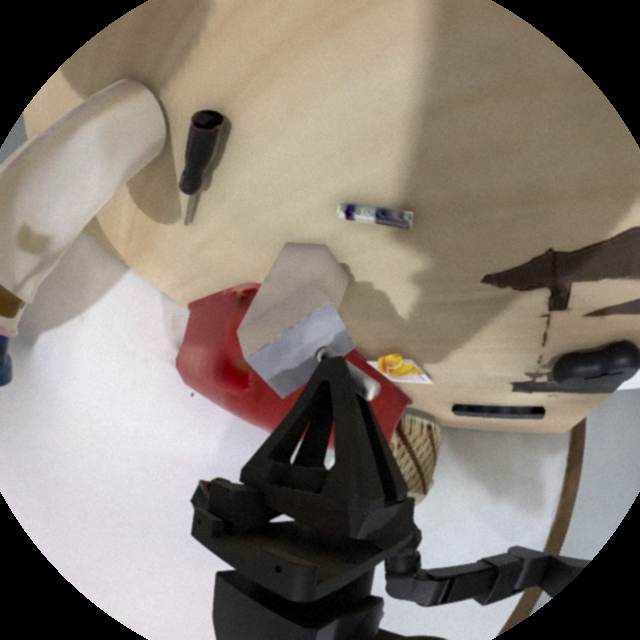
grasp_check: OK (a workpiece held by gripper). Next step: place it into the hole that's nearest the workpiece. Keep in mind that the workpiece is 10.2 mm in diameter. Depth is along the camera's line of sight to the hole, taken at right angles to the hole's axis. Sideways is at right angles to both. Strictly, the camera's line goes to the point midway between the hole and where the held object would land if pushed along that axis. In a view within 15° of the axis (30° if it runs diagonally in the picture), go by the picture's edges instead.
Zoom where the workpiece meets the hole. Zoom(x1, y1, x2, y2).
zoom(280, 310, 380, 410)
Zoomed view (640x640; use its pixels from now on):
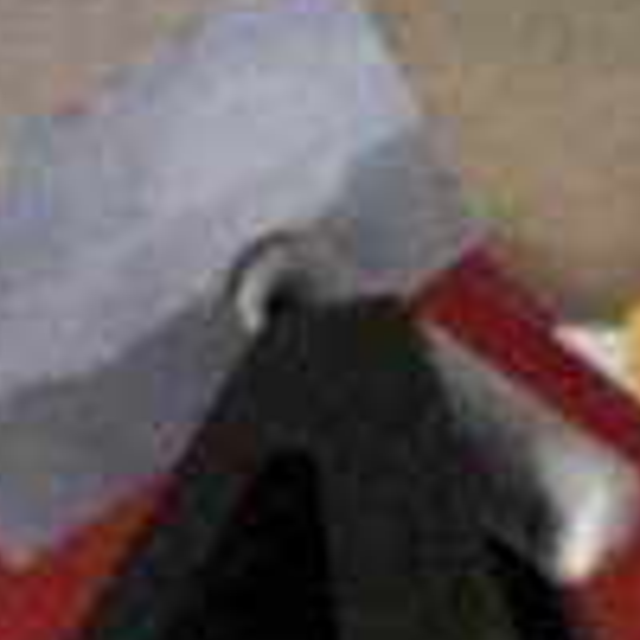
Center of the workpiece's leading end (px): (276, 280)
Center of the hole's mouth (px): (275, 282)
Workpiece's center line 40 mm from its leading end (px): (565, 501)
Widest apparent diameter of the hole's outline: 122 px
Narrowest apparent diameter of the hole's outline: 89 px
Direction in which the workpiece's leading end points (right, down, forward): [-0.55, -0.34, 0.76]
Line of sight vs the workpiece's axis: 45 degrees
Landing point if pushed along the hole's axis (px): (274, 278)
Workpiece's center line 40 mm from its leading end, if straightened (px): (494, 549)
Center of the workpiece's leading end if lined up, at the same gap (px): (276, 284)
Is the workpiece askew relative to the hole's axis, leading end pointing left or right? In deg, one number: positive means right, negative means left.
-10
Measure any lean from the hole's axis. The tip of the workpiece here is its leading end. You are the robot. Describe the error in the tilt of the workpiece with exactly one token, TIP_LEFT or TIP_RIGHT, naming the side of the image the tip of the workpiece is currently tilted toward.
TIP_LEFT
